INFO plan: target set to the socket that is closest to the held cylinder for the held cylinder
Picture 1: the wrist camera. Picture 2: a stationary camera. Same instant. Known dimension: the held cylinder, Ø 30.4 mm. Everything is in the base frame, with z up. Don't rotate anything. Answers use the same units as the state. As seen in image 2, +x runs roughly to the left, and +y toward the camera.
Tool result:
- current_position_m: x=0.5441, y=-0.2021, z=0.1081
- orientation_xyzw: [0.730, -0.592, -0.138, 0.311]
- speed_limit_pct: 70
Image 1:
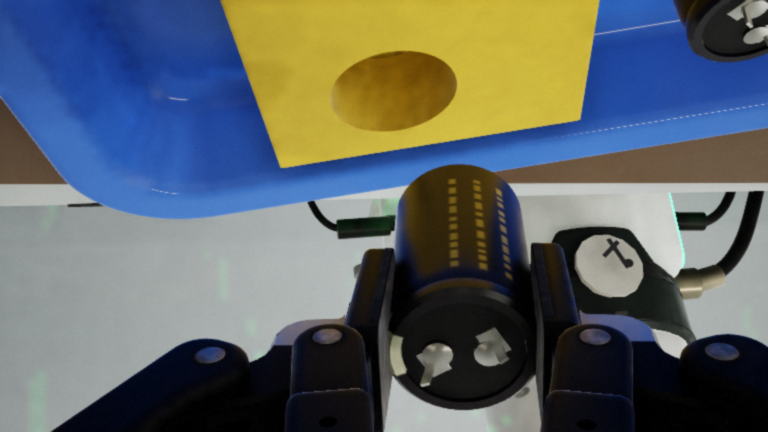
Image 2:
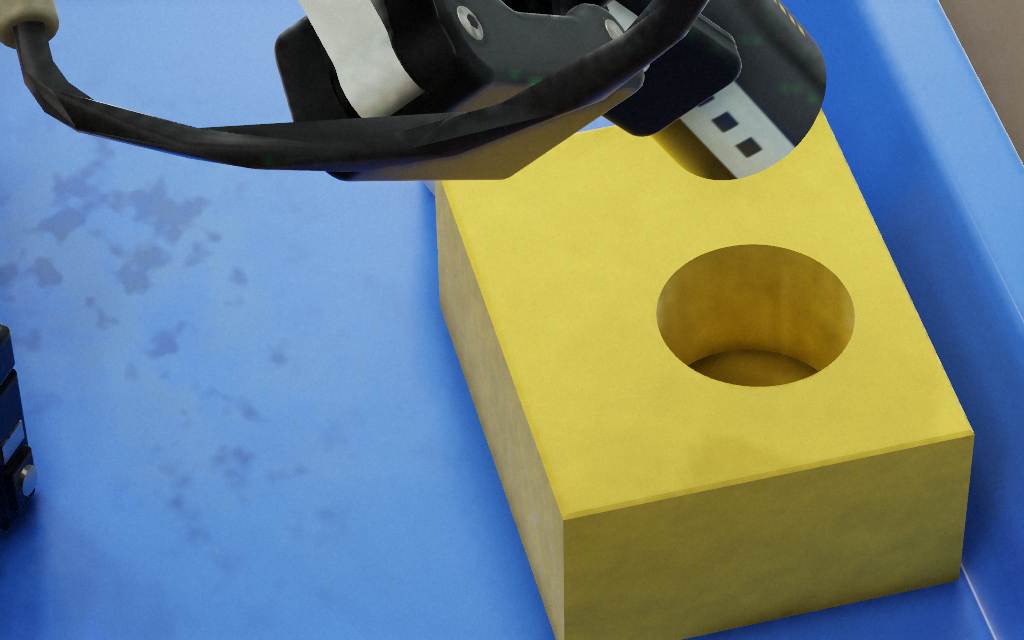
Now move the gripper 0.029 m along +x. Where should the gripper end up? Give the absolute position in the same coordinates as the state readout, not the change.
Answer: x=0.5731, y=-0.2021, z=0.1081
